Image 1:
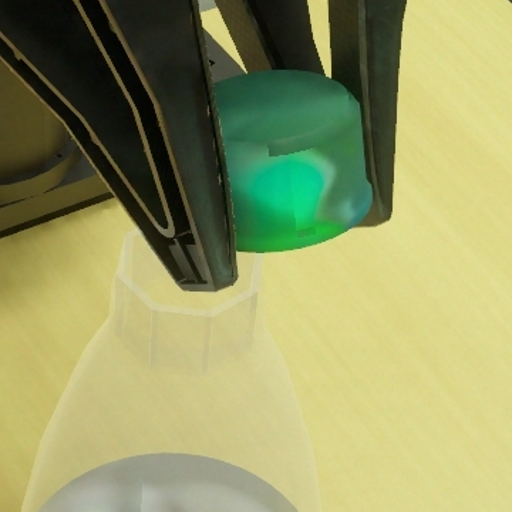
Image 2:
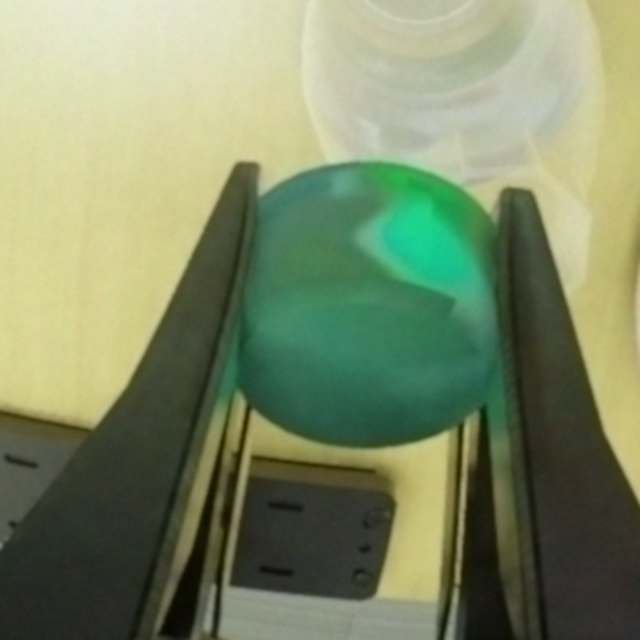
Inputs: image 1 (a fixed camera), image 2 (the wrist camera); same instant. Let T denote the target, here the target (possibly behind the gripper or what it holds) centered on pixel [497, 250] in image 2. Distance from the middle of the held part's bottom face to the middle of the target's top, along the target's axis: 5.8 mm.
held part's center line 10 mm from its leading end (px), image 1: (271, 151)
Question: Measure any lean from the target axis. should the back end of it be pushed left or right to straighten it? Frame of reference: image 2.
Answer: right
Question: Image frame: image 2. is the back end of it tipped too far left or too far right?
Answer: left
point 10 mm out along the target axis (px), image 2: (507, 289)
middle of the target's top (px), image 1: (191, 262)
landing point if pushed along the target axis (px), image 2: (368, 238)
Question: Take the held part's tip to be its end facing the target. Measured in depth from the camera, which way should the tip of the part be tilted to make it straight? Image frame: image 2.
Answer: Away from the camera
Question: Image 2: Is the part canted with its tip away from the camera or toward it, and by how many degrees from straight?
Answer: Tip toward the camera, 18°
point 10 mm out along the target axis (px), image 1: (194, 219)
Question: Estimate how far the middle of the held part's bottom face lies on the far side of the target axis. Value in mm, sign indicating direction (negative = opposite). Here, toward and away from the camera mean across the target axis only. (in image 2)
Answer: -4
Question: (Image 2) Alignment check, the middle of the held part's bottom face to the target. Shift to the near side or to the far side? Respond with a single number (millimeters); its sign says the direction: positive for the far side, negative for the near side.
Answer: 4
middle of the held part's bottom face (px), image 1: (277, 204)
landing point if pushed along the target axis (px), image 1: (274, 229)
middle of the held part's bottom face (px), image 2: (368, 259)
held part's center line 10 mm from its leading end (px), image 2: (365, 322)
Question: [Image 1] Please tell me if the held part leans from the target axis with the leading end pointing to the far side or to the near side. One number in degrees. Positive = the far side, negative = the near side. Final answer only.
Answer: -15
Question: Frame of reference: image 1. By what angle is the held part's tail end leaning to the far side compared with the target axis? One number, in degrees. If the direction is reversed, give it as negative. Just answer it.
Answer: 15
